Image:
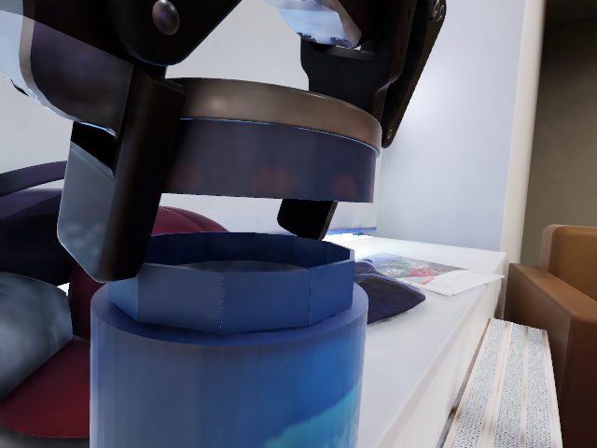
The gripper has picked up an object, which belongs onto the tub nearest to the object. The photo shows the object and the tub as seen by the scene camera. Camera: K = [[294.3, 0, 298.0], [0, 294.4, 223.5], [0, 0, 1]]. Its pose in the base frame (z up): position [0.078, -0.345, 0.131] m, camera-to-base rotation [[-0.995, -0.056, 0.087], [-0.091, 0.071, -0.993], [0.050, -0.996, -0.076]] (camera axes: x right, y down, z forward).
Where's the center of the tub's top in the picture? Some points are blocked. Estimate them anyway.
[244, 244]
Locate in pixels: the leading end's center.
[248, 197]
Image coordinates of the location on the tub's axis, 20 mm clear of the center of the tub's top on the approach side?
[247, 175]
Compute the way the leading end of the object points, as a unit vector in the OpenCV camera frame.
[-0.05, 1.00, 0.08]
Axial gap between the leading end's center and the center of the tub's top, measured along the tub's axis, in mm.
13.7 mm
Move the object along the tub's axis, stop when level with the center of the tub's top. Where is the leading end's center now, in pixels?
[246, 242]
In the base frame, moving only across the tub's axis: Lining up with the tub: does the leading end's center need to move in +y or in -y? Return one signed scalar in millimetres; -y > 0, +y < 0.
-3.1
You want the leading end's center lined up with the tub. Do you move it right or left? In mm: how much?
0.5 mm left
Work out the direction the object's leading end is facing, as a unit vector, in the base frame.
[0.00, 0.00, -1.00]
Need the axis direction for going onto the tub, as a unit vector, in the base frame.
[0.00, 0.00, -1.00]
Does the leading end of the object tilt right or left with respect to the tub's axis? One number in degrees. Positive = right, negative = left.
0
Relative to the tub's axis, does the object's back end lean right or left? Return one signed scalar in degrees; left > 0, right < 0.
0
